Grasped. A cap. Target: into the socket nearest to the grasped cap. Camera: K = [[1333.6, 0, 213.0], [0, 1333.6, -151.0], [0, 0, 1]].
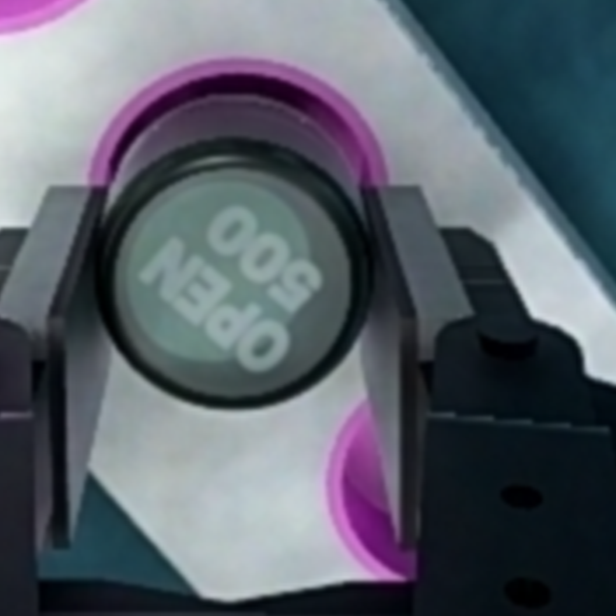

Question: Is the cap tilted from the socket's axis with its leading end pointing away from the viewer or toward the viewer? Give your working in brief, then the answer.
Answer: If it were straight, the cap would be seen about 28° from end-on
It's seen about 21° from end-on
Its tail end leans 28 - 21 = 7° toward the viewer, so its leading end points away from the viewer
=> Away
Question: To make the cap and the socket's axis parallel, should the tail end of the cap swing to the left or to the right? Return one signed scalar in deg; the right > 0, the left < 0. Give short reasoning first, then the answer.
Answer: Leading end at (235, 216)
10 mm back along its center line: (234, 249)
If it were straight, that would be at (237, 260)
The difference has a component of 1.9 px to the left
At about 9.08 px/mm, that's 1.9 / 9.08 = 0.2 mm
Its tail end leans asin(0.2 / 10) = 1° that way, so its leading end points to the right
=> 1
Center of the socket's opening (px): (238, 199)
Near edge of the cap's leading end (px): (230, 92)
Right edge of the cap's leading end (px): (361, 212)
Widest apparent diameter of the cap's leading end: 252 px
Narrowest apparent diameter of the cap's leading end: 243 px
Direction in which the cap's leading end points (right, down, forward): [0.02, -0.09, 1.00]
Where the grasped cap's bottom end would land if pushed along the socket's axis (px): (234, 201)
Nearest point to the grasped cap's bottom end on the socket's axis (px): (238, 215)
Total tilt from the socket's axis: 8°
